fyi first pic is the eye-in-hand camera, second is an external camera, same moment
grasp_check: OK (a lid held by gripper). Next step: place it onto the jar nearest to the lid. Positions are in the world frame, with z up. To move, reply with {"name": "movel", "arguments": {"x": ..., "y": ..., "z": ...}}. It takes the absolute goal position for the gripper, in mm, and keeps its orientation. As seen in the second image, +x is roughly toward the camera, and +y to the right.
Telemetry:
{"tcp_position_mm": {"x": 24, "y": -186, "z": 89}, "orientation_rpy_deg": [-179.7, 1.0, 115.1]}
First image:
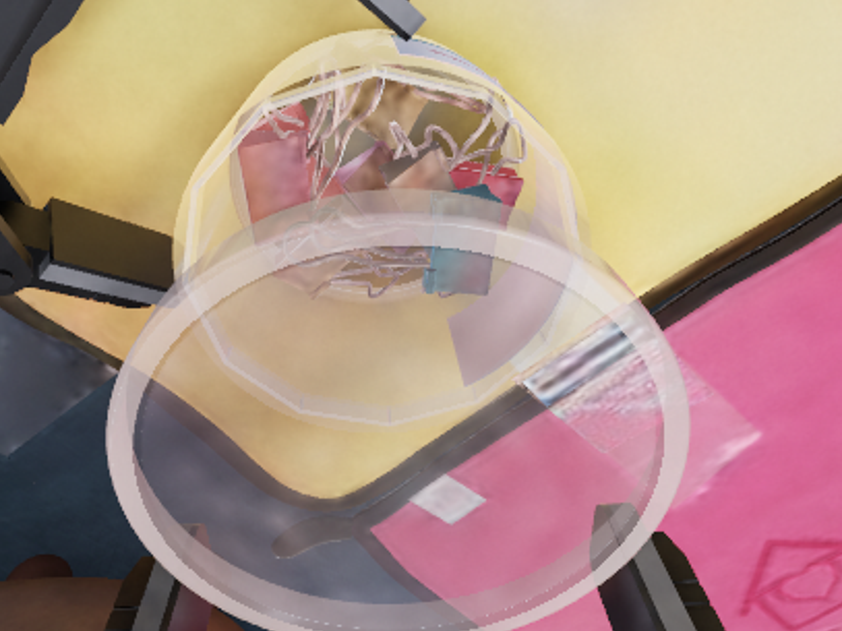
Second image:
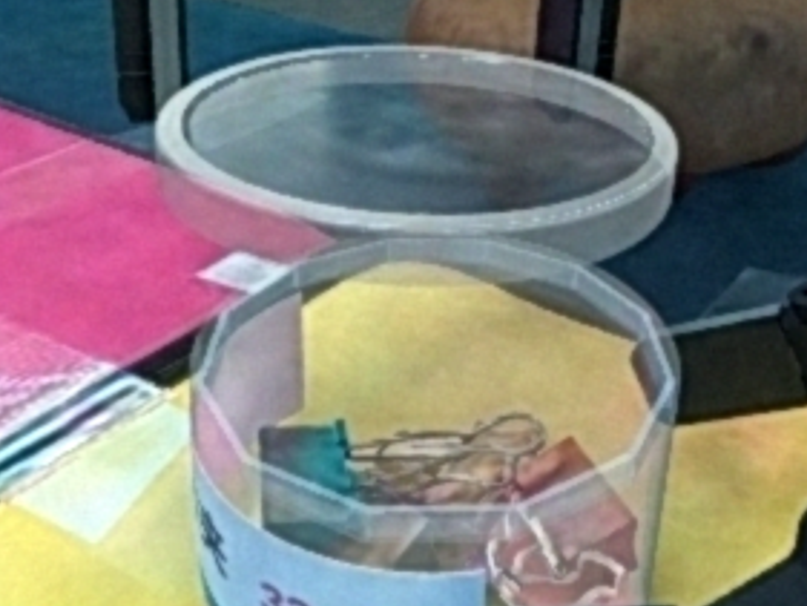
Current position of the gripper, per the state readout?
{"x": 24, "y": -186, "z": 89}
